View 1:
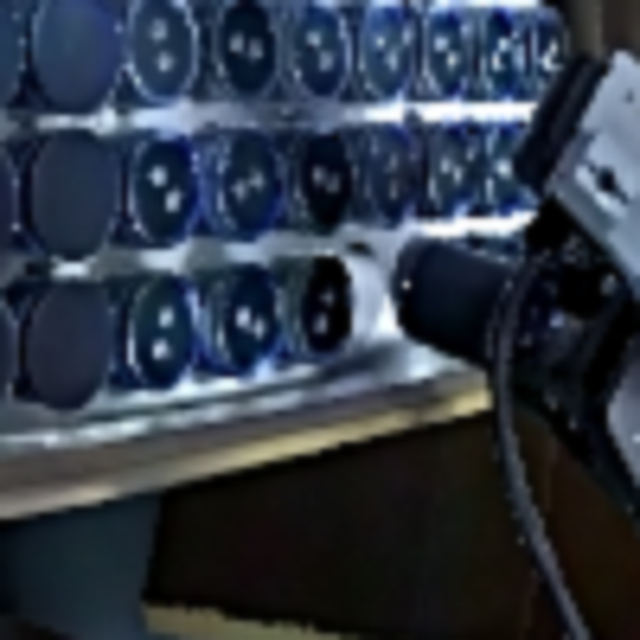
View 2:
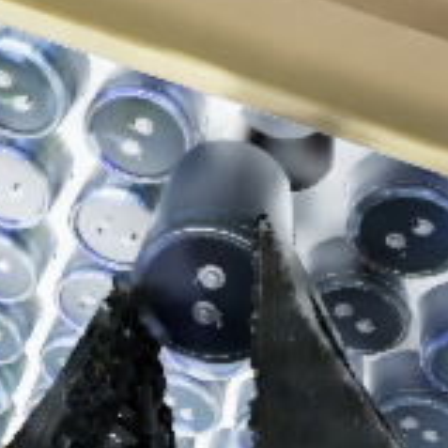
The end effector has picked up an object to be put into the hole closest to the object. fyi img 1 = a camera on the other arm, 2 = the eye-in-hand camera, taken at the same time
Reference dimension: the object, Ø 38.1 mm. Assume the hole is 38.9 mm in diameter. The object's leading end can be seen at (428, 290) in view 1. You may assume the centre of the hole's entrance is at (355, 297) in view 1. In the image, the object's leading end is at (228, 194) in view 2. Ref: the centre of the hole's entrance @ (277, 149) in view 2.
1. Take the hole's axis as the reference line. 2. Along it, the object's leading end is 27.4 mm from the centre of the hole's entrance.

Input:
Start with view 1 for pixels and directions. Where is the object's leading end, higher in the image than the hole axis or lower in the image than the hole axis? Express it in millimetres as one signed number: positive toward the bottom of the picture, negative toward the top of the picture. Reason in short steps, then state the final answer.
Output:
Leading end at (428, 290), hole at (355, 297)
Gap along the axis ≈ 27.4 mm
Pushed straight in, it lands at (373, 286)
Its miss has a component of 11.7 px toward the top of the picture
Scale that way ≈ 2.77 px/mm
Offset = 11.7 / 2.77 = 4.2 mm
Answer: -4.2
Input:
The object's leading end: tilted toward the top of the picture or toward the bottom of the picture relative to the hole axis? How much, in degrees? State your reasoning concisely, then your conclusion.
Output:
Leading end at (428, 290)
50 mm back along its center line: (530, 329)
If it were straight, that would be at (533, 296)
The difference has a component of 33.1 px toward the bottom of the picture
At about 3.04 px/mm, that's 33.1 / 3.04 = 10.9 mm
Its tail end leans asin(10.9 / 50) = 13° that way, so its leading end points toward the top of the picture
Answer: Up, 13°
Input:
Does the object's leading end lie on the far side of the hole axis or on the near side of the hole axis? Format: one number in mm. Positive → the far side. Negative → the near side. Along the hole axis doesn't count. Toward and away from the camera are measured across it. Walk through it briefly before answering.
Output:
View 1: leading end at (428, 290), hole at (355, 297)
View 2: leading end at (228, 194), hole at (277, 149)
Let g be the gap along the axis, d the offset away from view 1's camera, and s the offset downward in view 1
s ≈ -4.2 mm
In view 1 it looks 29.5 mm out along the axis: 0.81 g + 0.59 d = 29.5
In view 2 it looks -13.1 mm across the axis (right is positive): -0.94 d + 0.33 s = -13.1
Solving: g = 27.3 mm, d = 12.5 mm
Answer: 12.5
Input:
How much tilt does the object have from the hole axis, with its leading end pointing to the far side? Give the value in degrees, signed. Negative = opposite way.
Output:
-2
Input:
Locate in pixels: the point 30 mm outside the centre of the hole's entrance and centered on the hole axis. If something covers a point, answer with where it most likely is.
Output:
(415, 301)
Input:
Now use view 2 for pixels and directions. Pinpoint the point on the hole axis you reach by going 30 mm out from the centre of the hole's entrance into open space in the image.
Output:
(270, 208)
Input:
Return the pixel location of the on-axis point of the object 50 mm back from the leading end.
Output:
(207, 298)
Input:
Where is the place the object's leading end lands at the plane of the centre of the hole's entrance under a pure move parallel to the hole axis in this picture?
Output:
(240, 142)
